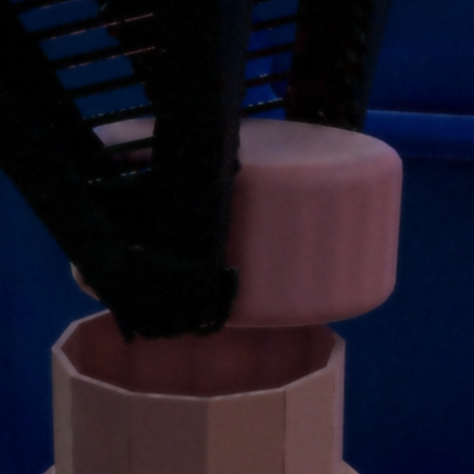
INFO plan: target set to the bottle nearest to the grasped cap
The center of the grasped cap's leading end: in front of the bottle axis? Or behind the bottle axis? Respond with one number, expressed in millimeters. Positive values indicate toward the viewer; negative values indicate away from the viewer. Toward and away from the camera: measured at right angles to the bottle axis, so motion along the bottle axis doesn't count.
-8.3
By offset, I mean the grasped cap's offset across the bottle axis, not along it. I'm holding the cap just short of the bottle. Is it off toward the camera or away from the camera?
It's off away from the camera.
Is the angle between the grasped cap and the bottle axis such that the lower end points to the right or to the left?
left
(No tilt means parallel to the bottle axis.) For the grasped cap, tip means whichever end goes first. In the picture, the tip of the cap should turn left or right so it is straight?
right
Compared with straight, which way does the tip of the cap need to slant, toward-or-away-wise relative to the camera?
Away from the camera
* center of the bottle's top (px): [199, 344]
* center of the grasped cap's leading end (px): [233, 290]
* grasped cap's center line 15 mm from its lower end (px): [237, 202]
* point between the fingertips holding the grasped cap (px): [244, 301]
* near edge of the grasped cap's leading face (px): [235, 330]
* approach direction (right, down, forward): [-0.02, 0.95, 0.31]
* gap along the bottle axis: 6.5 mm
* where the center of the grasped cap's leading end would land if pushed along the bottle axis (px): [233, 326]
